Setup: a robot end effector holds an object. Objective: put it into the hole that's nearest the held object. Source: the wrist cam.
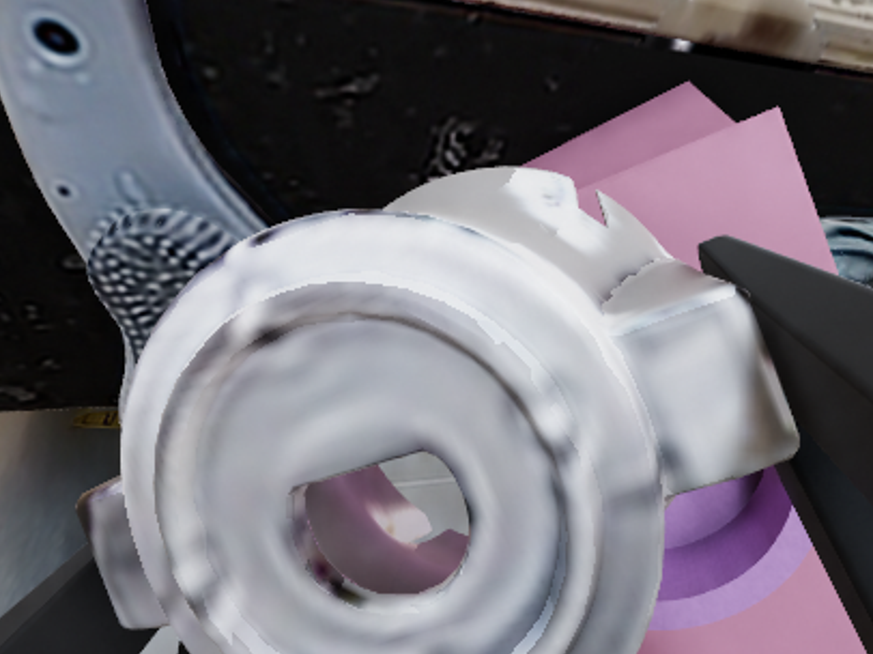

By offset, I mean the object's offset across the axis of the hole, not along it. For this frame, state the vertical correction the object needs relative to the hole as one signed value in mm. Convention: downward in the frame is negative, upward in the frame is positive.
-30 mm

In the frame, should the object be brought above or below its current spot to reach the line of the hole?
Below

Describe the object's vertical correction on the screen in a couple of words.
Move it down

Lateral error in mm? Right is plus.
-24 mm

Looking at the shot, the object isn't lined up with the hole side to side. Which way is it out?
Left
